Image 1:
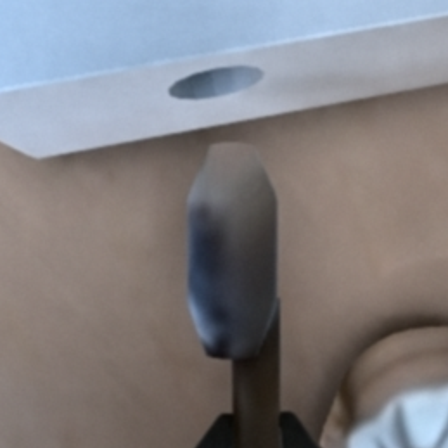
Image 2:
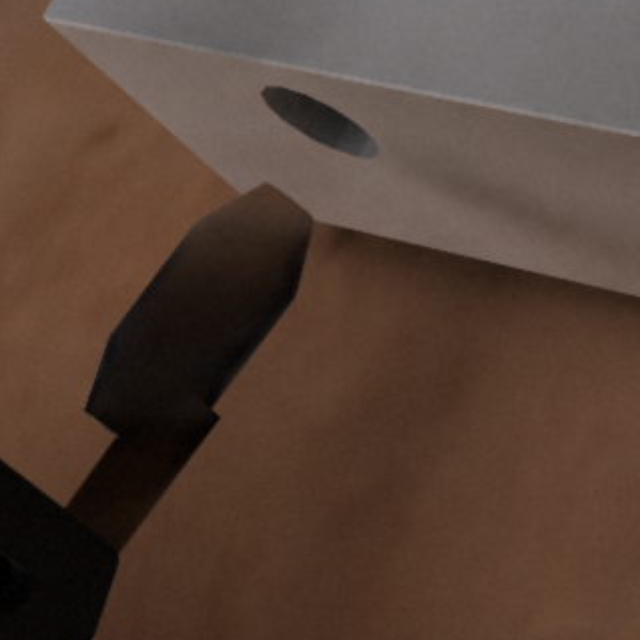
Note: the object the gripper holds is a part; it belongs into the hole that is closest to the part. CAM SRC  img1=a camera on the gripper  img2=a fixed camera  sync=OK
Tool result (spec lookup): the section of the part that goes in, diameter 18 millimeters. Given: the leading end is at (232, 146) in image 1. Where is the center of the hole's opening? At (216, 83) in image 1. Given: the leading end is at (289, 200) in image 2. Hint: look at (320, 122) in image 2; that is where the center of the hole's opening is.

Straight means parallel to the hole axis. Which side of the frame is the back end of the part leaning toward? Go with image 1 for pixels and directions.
Left

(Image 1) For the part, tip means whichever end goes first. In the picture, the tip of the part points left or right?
right

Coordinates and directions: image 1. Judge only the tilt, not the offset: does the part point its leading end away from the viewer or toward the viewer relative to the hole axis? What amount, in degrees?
Away, 1°

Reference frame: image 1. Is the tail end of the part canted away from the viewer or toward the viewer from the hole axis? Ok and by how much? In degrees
Toward, 1°

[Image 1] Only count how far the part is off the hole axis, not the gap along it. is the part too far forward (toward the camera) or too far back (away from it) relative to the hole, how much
too far back, 2 mm

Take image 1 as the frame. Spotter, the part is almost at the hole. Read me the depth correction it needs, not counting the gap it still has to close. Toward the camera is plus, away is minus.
+2 mm

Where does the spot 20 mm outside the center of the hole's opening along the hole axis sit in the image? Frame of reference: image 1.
(237, 185)

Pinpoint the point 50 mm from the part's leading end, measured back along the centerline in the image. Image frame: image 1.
(235, 397)

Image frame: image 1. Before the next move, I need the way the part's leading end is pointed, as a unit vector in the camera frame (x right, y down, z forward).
[-0.01, -1.00, -0.02]

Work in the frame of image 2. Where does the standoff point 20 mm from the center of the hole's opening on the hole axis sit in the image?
(253, 242)

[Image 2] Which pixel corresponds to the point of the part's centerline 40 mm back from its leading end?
(121, 428)

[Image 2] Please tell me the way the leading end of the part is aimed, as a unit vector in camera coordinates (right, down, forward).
[0.59, -0.80, 0.09]

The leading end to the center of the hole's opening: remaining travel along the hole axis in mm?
12 mm

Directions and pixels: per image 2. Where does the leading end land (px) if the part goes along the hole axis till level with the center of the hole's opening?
(329, 128)

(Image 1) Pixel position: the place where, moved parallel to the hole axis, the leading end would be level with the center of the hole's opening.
(219, 85)
